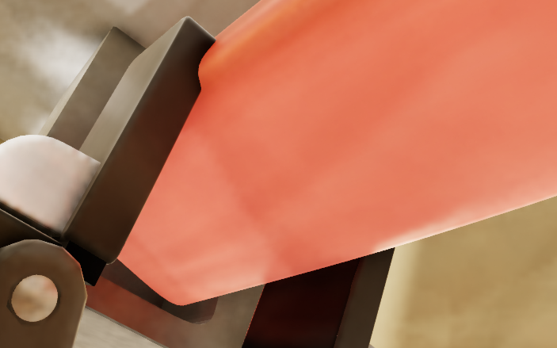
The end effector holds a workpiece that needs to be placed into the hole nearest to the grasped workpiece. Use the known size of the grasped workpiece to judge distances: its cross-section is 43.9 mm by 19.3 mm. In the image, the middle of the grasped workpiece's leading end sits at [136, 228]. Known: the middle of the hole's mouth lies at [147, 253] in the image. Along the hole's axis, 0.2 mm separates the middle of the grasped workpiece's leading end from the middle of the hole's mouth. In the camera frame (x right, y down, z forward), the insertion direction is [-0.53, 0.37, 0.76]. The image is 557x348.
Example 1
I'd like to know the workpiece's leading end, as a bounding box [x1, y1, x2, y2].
[44, 144, 213, 316]
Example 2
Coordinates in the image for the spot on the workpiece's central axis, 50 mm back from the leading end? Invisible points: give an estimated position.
[277, 151]
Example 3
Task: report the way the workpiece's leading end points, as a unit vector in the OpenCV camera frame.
[-0.54, 0.37, 0.76]
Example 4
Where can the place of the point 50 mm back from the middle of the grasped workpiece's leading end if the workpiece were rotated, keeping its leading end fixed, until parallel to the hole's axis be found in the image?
[276, 151]
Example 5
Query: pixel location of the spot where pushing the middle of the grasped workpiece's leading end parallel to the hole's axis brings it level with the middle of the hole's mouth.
[135, 228]
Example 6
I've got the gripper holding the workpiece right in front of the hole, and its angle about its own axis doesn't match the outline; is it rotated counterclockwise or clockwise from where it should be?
It's rotated 12° clockwise from where it should be.
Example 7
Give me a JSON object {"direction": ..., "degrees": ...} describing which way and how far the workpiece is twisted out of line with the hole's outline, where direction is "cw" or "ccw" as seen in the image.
{"direction": "cw", "degrees": 12}
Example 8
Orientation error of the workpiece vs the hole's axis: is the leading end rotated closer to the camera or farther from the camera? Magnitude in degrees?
0°
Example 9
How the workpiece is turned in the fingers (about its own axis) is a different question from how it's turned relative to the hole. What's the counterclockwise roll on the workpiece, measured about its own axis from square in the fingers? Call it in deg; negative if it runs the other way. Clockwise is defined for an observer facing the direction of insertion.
-12
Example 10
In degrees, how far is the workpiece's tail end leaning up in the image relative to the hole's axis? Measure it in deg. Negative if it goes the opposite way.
0
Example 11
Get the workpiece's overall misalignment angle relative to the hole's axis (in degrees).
0°
